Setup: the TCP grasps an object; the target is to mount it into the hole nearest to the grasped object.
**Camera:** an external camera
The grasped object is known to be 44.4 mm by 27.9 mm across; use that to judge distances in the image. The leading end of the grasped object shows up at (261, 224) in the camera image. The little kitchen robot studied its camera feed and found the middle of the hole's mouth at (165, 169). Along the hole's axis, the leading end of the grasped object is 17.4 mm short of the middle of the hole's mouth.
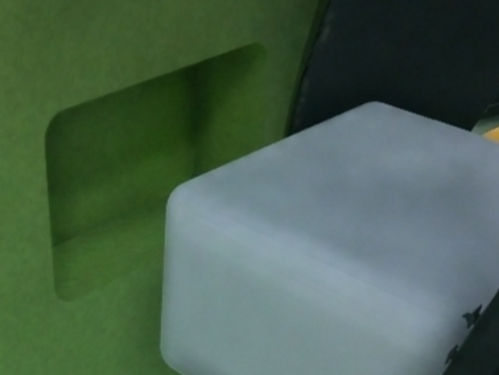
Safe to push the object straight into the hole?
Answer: No. Tilt the object's rear end 2° toward the top of the picture, pivoting on its leading end. Move the object 2.2 mm toward the top of the picture and 3.4 mm to the near side. Then guide it straight in.

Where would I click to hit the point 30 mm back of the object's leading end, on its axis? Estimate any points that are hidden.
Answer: (449, 310)

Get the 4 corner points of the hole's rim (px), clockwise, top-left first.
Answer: (42, 116), (269, 37), (257, 208), (55, 309)

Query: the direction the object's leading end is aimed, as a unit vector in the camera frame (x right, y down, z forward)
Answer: [-0.67, -0.44, 0.60]

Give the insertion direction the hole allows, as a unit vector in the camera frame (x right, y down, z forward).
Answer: [-0.67, -0.40, 0.62]

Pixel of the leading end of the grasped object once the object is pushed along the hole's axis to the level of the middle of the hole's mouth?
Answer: (173, 188)
